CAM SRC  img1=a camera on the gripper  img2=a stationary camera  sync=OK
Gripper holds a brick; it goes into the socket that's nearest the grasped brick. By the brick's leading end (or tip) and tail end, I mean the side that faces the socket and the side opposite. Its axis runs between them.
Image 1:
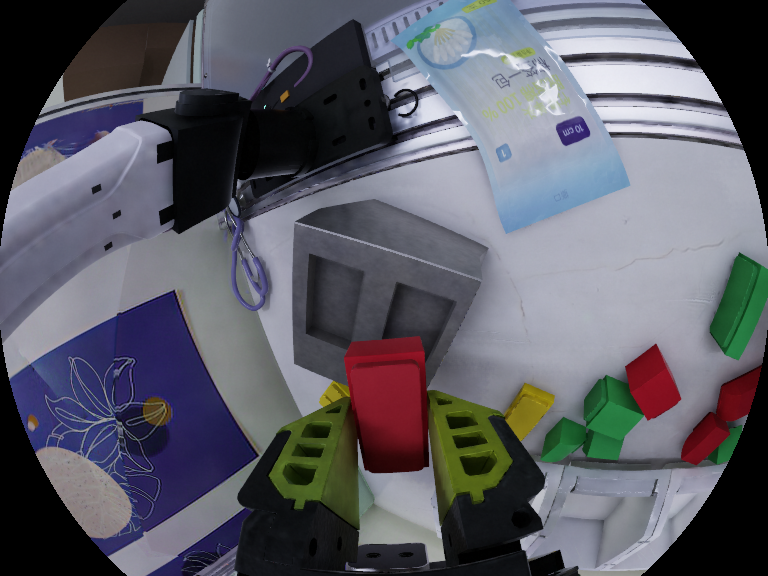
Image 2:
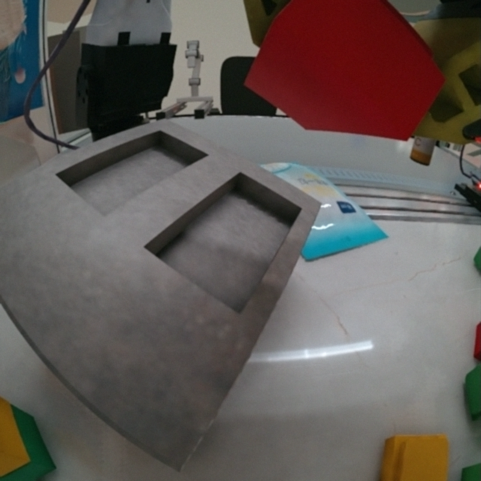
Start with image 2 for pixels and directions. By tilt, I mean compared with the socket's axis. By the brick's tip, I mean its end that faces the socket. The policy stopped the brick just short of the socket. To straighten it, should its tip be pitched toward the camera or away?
Its tip should be pitched away from the camera.

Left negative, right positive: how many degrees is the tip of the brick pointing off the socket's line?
-12°

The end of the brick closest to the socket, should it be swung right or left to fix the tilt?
It should be swung right.
